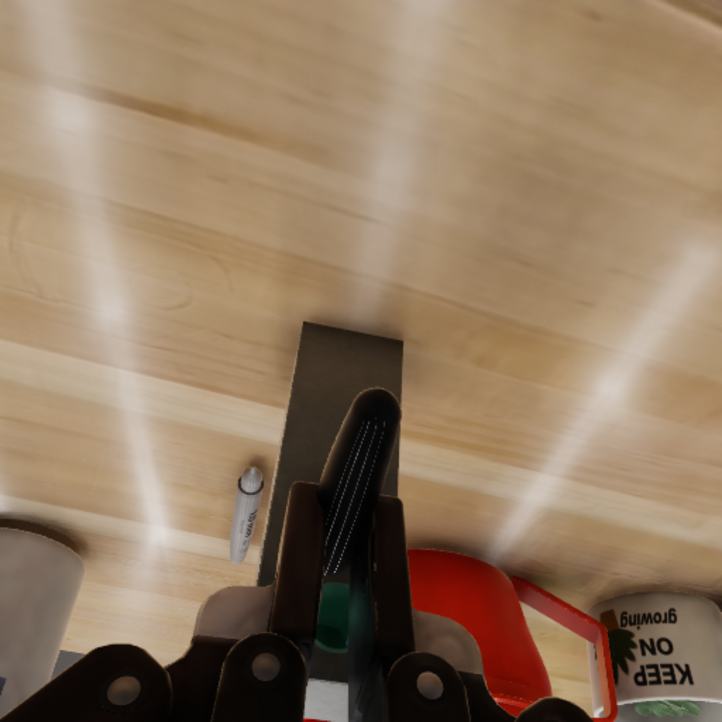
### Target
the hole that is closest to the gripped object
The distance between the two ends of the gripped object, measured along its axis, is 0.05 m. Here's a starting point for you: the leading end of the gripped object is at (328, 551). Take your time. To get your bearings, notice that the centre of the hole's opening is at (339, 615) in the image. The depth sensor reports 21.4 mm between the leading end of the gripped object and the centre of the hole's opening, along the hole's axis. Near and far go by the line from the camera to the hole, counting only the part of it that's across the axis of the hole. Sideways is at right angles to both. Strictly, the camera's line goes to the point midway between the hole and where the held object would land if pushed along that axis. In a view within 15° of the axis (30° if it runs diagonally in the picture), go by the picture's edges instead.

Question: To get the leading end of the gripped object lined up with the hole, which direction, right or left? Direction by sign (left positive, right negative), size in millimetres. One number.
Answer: -8.6

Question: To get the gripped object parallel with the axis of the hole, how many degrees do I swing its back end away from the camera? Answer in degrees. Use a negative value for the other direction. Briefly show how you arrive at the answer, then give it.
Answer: If it were straight, the gripped object would be seen about 25° from end-on
It's seen about 32° from end-on
Its back end leans 32 - 25 = 7° farther from the camera, so its leading end points closer to the camera
Final answer: -7

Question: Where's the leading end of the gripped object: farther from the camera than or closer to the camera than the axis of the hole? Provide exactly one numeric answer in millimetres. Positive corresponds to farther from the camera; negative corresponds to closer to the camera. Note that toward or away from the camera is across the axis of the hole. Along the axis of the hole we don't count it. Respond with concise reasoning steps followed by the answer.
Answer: Leading end at (328, 551), hole at (339, 615)
Gap along the axis ≈ 21.4 mm
Pushed straight in, it lands at (313, 586)
Its miss has a component of 12.9 px farther from the camera
Scale that way ≈ 4.09 px/mm
Offset = 12.9 / 4.09 = 3.2 mm
Final answer: 3.2
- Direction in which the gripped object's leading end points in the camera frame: [-0.21, 0.72, 0.67]
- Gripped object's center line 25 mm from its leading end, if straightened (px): (350, 499)
